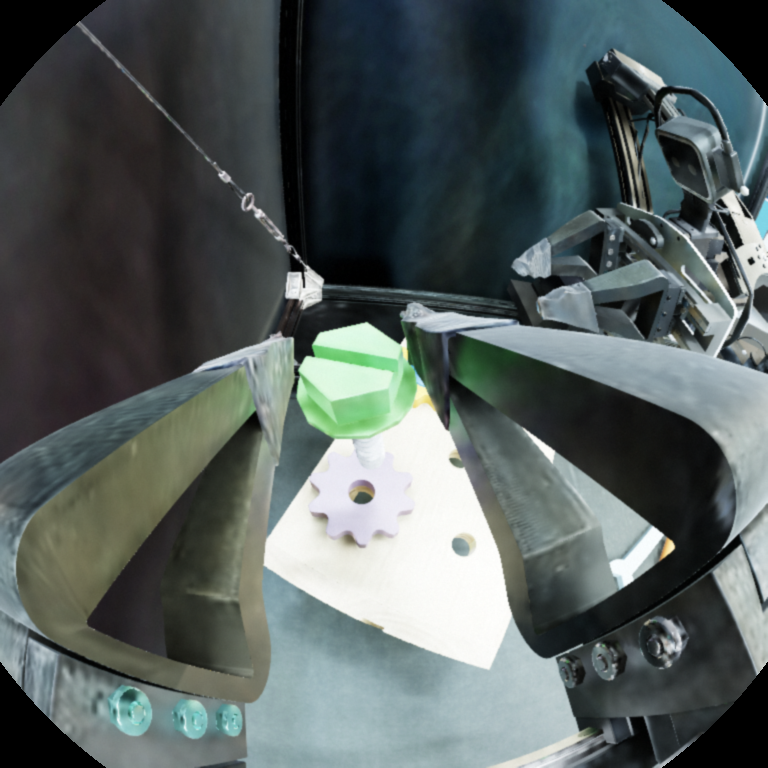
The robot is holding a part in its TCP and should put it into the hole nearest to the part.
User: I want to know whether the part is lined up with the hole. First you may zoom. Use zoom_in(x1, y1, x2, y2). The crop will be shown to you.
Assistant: zoom_in(300, 400, 460, 560)
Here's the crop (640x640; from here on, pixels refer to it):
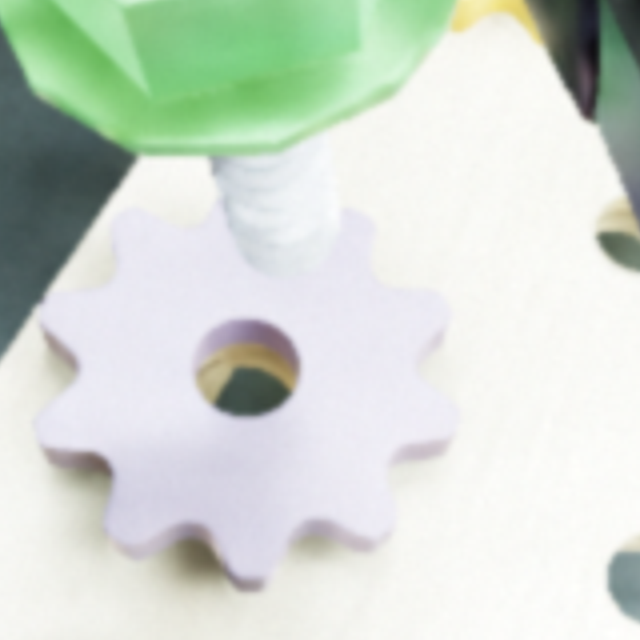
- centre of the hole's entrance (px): (246, 366)
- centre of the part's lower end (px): (286, 229)
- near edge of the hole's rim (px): (243, 417)
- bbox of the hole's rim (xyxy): [192, 317, 300, 416]
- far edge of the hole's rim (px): (248, 317)
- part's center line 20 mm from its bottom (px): (265, 136)
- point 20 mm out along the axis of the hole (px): (247, 302)
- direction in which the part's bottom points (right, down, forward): [0.06, 0.60, 0.80]
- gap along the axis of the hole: 35 mm
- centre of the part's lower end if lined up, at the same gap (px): (247, 240)
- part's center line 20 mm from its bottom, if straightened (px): (293, 126)
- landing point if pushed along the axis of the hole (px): (277, 357)
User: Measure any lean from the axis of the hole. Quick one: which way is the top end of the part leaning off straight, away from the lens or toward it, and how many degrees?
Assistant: Toward the lens, 3°
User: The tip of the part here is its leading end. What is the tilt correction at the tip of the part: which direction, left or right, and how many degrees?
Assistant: Left, 7°
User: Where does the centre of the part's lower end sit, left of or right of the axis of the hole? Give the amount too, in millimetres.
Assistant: 4 mm right
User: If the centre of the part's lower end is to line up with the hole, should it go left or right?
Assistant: left
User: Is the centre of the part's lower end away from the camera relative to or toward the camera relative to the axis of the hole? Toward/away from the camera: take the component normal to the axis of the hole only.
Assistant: away
